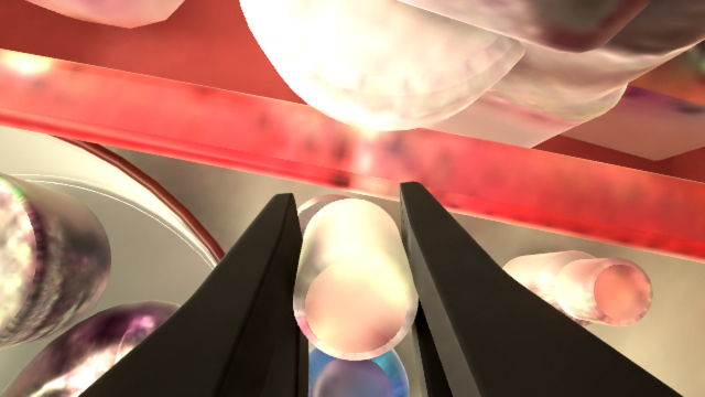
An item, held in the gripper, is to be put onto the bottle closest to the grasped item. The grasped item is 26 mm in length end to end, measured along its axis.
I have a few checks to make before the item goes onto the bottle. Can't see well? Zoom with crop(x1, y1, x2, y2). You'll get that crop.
crop(280, 110, 500, 330)
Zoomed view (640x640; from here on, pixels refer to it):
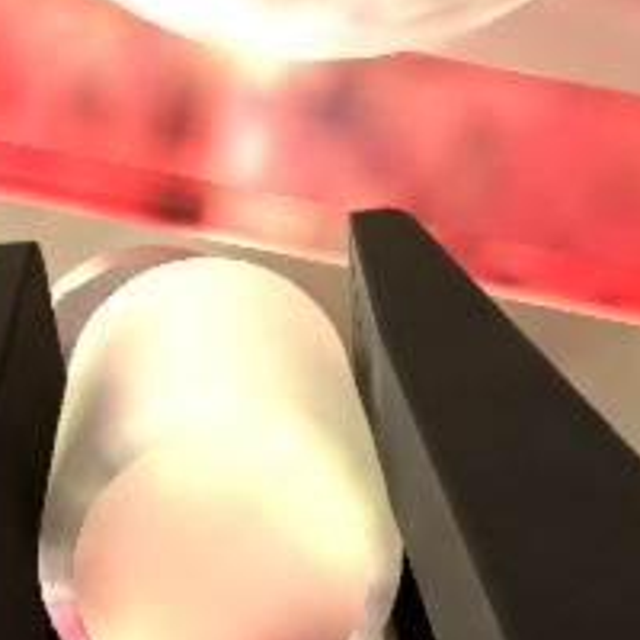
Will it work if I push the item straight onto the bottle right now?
Not yet. Swing the item's back end 21° up in the image, pivoting on its lower end. Shift the item 5 mm left and 2 mm up in the image. Then push it straight on.
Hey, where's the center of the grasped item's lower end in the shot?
(208, 388)
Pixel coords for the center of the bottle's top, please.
(136, 361)
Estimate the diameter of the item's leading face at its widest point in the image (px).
282
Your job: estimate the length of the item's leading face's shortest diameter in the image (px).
267
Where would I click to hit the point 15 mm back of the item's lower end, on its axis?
(215, 483)
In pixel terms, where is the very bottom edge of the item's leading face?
(207, 521)
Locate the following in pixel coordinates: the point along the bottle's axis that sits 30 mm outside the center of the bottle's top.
(107, 319)
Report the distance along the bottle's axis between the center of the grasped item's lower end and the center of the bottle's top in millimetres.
Unclear from nearly end-on: roughly 0 to 7 mm. A side view would help.
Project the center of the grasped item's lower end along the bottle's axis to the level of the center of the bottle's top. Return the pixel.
(208, 393)
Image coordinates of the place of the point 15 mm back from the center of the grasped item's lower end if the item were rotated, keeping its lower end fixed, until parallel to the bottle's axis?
(207, 374)
